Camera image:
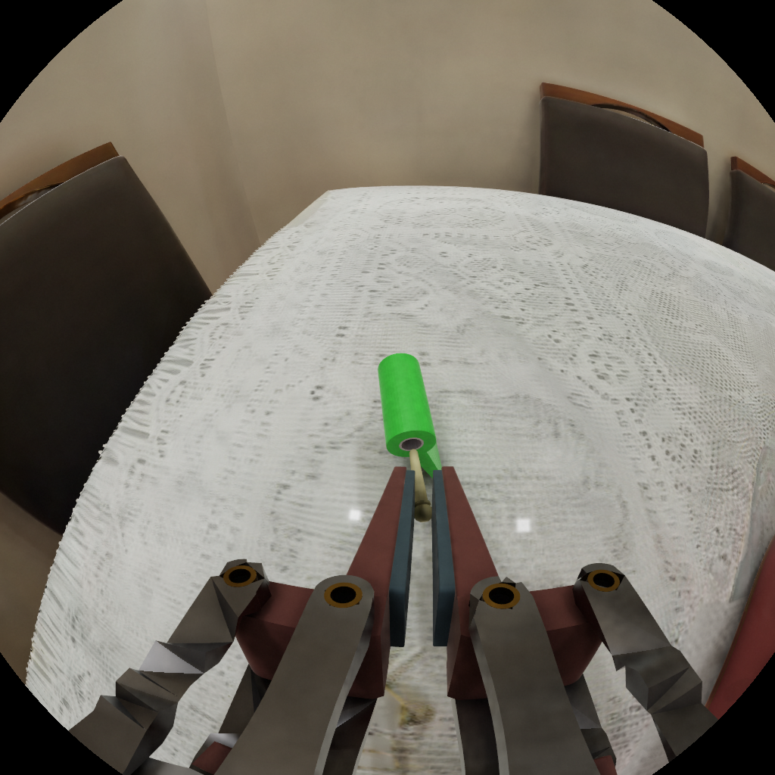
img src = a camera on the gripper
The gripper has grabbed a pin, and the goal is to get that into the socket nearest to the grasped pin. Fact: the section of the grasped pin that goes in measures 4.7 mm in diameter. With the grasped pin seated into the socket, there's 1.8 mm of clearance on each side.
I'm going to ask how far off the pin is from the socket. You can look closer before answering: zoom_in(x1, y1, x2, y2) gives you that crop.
zoom_in(360, 430, 480, 550)
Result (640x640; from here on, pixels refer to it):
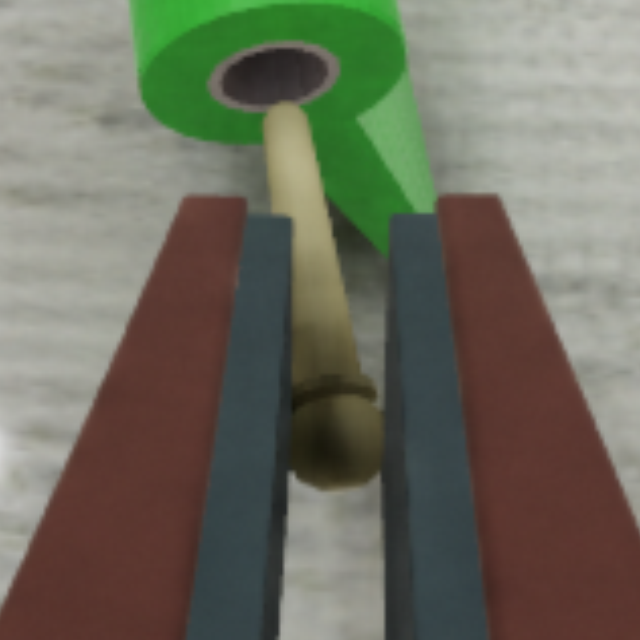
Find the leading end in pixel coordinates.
[283, 110]
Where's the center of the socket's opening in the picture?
[274, 77]
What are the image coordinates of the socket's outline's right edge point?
[328, 68]
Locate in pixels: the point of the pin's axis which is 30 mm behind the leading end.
[344, 485]
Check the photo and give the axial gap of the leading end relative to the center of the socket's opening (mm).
1.7 mm
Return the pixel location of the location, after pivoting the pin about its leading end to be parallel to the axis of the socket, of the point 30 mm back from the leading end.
[343, 487]
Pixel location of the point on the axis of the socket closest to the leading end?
[277, 97]
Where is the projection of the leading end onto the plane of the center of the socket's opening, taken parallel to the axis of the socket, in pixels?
[279, 91]
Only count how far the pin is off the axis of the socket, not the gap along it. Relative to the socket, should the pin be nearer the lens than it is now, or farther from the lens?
Nearer
